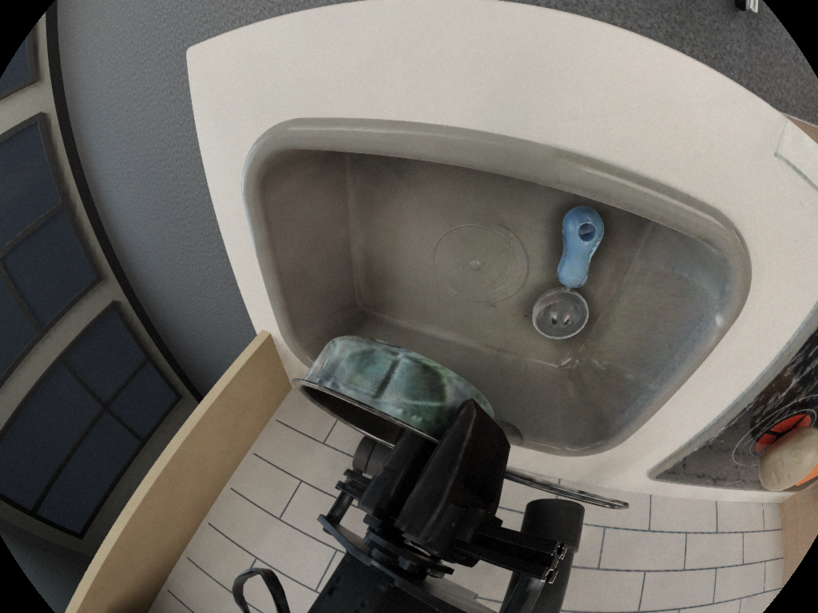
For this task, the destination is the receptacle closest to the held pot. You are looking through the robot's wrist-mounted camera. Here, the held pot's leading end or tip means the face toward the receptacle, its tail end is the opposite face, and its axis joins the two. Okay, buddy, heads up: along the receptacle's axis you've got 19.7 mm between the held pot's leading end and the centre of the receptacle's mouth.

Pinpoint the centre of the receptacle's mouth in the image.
[458, 337]
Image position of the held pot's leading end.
[410, 383]
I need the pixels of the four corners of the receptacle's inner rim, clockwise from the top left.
[243, 143], [756, 266], [589, 459], [299, 365]
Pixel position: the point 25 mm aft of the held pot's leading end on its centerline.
[388, 428]
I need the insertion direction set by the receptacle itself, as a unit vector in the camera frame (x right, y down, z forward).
[0.36, -0.62, 0.70]
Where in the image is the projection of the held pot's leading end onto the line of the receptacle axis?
[447, 368]
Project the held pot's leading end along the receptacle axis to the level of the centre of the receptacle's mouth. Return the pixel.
[423, 354]
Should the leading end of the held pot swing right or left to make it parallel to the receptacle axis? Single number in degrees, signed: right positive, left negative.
-1
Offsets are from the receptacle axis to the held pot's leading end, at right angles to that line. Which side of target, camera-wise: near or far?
Far.
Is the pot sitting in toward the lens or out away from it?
out
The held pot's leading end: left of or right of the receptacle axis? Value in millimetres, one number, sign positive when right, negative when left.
-13.1
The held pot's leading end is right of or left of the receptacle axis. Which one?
Left
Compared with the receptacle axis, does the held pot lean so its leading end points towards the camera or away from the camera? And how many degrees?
Towards, 16°
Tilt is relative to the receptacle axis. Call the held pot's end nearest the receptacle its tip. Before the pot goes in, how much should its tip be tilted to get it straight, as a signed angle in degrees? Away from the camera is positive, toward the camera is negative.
+16°
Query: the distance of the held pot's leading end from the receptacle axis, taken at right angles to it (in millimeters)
25.9 mm
